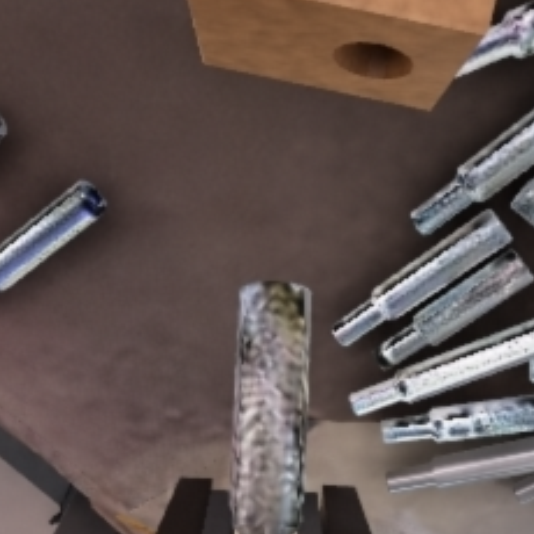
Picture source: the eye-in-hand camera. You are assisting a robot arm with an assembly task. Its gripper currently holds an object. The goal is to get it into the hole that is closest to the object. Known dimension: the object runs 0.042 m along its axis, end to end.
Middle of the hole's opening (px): (372, 61)
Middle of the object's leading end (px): (275, 289)
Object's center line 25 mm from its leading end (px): (266, 495)
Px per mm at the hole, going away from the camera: 3.6
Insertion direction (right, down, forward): [0.20, -0.98, -0.03]
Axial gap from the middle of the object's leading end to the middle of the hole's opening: 29 mm
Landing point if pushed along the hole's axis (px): (323, 57)
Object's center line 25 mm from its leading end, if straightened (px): (234, 485)

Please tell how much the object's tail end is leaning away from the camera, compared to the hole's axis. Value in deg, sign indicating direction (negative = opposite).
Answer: -10

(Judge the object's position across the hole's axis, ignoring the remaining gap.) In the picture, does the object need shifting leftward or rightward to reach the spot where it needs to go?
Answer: It needs shifting rightward.

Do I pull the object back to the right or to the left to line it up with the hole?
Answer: right

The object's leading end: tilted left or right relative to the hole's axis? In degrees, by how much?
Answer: Left, 9°
